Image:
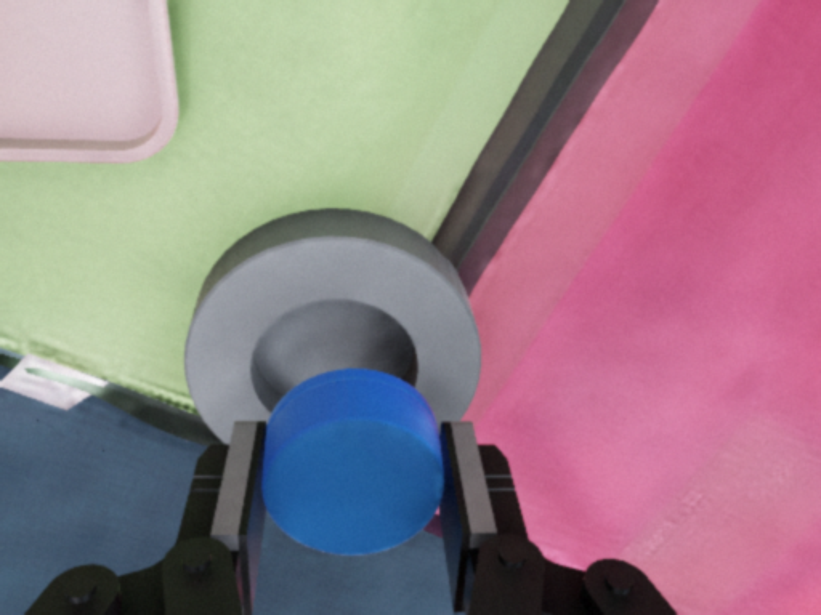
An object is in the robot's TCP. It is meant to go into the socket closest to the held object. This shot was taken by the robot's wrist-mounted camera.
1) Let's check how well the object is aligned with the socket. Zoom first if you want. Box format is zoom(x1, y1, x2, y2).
zoom(150, 200, 500, 550)
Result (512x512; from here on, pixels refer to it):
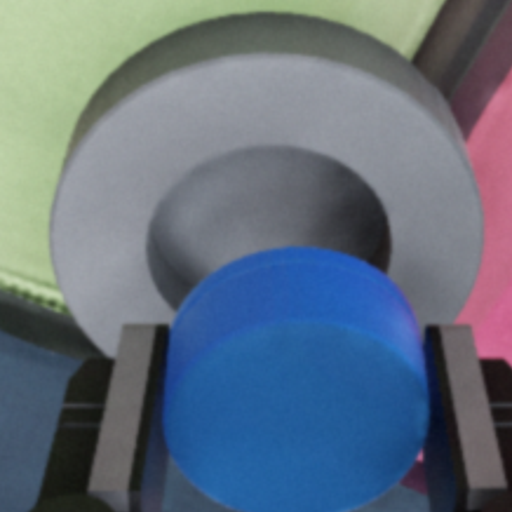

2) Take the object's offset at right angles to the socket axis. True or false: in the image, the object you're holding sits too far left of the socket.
False

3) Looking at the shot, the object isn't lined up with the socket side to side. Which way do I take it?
Left

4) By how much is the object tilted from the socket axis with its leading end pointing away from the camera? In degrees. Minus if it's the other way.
0

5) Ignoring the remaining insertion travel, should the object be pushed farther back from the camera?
No.

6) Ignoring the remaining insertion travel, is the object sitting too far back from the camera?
Yes.
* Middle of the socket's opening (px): [270, 250]
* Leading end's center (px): [296, 347]
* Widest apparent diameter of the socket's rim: 245 px
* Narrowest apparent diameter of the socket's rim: 201 px
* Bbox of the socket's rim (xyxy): [146, 144, 391, 346]
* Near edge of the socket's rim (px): [267, 144]
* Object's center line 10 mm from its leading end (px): [297, 388]
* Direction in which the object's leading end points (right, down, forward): [-0.08, -0.50, 0.86]
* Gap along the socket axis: 24 mm
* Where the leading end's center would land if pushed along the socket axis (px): [292, 260]
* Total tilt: 0°
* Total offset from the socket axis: 4 mm
